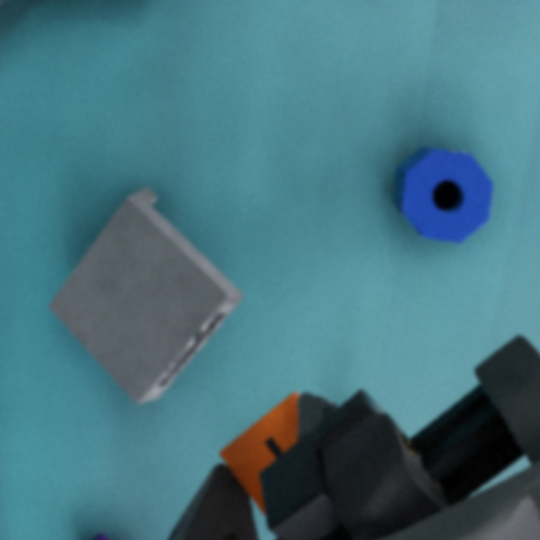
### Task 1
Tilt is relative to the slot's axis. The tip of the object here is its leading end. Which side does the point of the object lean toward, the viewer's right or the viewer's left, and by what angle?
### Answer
The viewer's right, 7°
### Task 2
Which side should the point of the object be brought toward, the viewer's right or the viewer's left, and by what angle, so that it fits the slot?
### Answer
The viewer's left, 7°
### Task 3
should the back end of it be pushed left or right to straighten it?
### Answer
right
